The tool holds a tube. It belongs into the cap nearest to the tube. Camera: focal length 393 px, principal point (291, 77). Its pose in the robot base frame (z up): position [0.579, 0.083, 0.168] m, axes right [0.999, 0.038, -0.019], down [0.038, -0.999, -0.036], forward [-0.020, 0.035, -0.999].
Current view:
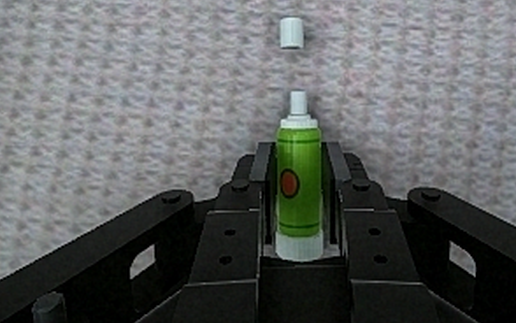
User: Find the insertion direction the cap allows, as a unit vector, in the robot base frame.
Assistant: [-0.05, 1.00, 0.00]
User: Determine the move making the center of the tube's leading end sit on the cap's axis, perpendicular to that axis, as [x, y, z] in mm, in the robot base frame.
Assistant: [-2.6, -0.1, 1.7]
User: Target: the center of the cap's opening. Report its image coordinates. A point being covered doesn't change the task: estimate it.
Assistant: (291, 47)
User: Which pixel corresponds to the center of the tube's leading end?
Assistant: (298, 91)
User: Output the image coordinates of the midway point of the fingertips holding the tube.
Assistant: (299, 172)
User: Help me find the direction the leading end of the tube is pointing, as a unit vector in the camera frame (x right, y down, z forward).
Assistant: [-0.01, -1.00, 0.04]
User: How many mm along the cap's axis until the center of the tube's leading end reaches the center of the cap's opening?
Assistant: 17.7 mm
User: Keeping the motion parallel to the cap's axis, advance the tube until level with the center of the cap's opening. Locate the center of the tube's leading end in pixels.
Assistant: (298, 47)
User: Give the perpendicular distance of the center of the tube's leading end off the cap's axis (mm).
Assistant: 3.0 mm
